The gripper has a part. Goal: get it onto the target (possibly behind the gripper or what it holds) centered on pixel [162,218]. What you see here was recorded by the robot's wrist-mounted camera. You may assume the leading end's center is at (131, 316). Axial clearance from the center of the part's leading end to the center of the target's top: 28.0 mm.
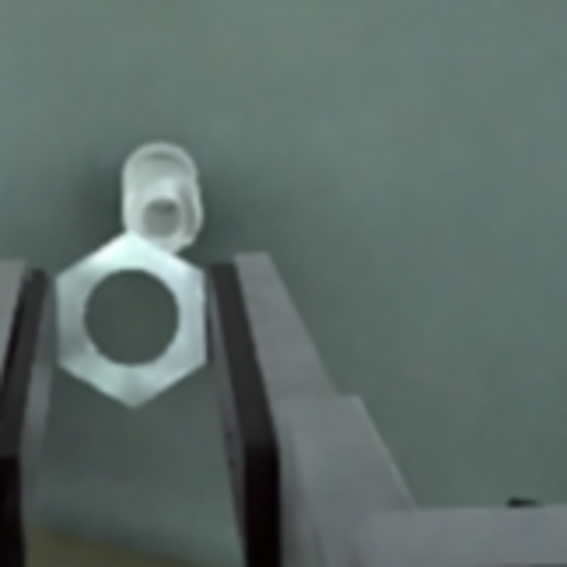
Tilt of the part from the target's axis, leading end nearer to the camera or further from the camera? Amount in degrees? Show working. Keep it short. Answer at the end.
Leading end at (131, 316)
10 mm back along its center line: (130, 324)
If it were straight, that would be at (131, 354)
The difference has a component of 28.2 px nearer to the camera
At about 8.58 px/mm, that's 28.2 / 8.58 = 3.3 mm
Its tail end leans asin(3.3 / 10) = 19° that way, so its leading end points further from the camera
So: Further, 19°
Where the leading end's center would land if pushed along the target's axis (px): (131, 231)
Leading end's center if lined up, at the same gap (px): (169, 300)
